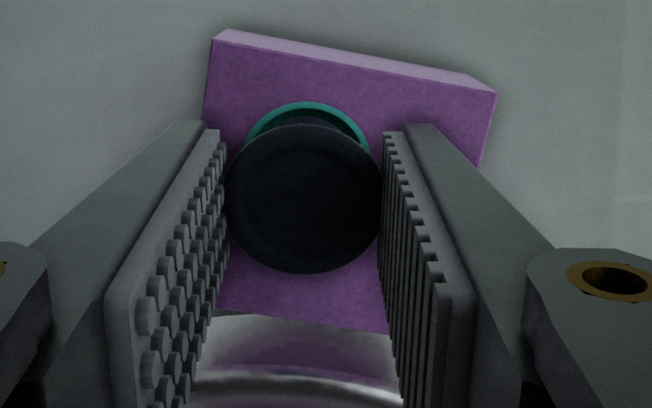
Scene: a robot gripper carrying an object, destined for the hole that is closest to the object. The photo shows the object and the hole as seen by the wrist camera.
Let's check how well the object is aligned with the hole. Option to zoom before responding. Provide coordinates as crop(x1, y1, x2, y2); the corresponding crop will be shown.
crop(180, 0, 400, 220)
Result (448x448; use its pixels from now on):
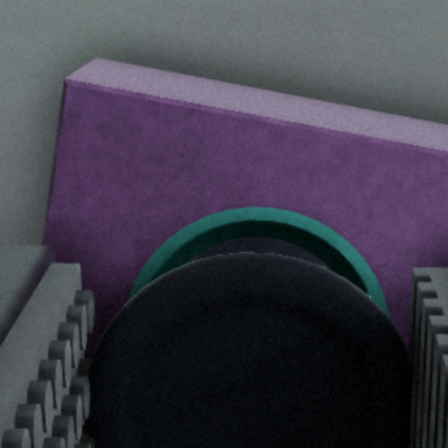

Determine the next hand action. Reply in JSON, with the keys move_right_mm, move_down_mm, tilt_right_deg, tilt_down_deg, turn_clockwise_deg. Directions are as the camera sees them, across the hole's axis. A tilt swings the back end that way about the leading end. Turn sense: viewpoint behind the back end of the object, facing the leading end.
{"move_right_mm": 0.0, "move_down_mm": 1.6, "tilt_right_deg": 1, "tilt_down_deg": -9, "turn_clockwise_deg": 0}

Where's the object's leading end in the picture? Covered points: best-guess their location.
(257, 327)

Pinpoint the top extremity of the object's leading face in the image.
(255, 235)

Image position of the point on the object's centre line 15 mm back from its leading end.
(252, 408)

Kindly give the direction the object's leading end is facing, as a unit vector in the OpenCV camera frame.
[0.00, -0.45, 0.89]

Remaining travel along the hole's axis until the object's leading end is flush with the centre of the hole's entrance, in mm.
Unclear when looking along the axis: roughly 0 to 5 mm. A side view would settle it.

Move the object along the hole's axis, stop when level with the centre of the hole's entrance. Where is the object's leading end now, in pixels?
(257, 321)

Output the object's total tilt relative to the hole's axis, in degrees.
9°
